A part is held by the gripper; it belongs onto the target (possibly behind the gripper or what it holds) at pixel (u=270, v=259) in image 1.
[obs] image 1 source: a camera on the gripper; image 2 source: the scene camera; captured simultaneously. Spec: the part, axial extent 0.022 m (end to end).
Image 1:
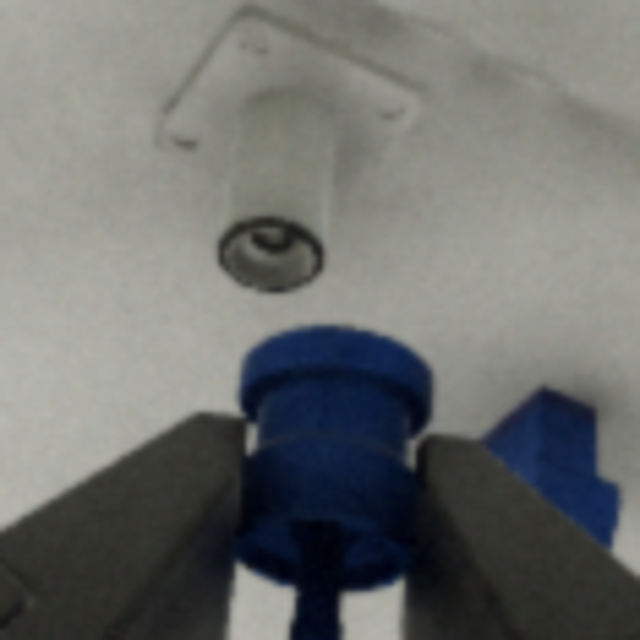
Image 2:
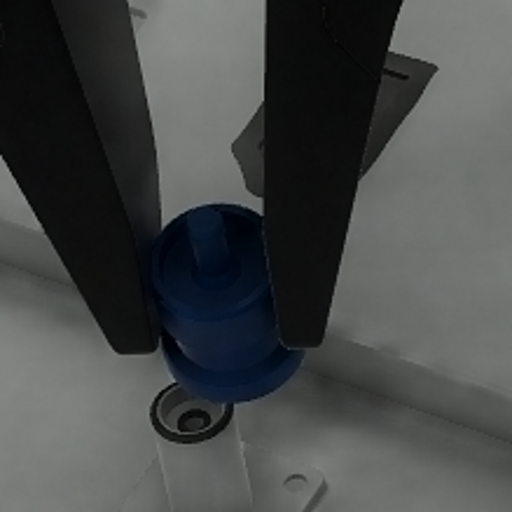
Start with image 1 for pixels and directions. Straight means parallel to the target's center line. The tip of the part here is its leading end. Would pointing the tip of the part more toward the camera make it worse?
Yes
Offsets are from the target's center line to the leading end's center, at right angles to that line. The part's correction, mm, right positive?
-6.0 mm
